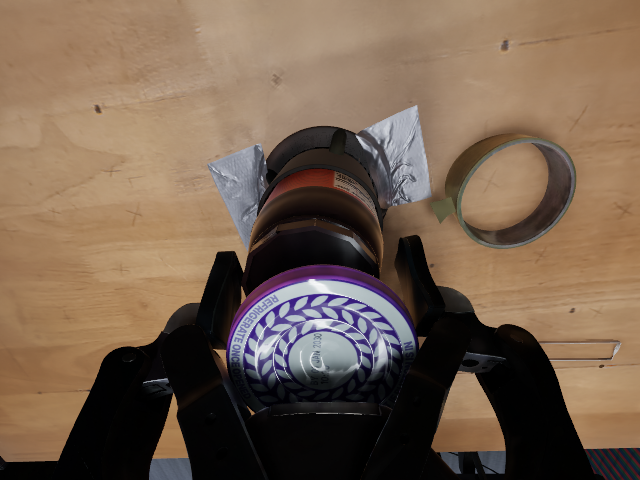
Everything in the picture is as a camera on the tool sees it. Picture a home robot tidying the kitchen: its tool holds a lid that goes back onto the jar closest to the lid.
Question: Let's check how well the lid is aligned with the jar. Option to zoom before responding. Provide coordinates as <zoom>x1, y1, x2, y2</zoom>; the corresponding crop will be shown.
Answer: <zoom>170, 200, 450, 480</zoom>
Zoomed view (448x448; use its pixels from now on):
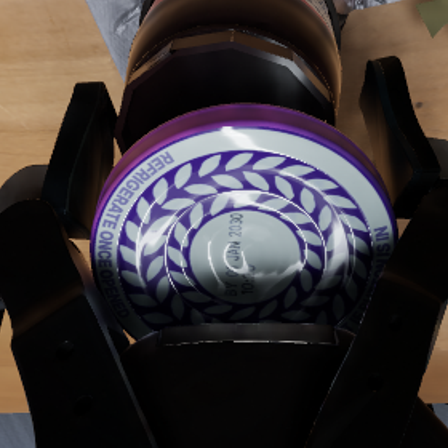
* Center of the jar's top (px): (224, 143)
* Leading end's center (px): (244, 238)
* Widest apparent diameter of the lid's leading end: 298 px
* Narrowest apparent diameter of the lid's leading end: 249 px
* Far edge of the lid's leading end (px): (232, 351)
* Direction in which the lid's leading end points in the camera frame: [-0.01, -0.32, 0.95]
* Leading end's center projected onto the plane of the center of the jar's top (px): (249, 163)
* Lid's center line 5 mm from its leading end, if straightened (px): (243, 256)
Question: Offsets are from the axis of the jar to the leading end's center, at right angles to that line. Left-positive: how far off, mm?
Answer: -7.1 mm
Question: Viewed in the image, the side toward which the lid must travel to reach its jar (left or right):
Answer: Left
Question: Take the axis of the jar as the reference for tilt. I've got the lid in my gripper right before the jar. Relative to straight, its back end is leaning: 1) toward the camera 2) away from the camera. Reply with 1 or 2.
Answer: 1
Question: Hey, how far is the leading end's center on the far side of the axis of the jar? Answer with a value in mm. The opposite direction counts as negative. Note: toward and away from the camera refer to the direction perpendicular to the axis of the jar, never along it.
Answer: 5.8
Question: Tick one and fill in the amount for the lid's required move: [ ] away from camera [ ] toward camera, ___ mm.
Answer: Toward camera, 5.8 mm
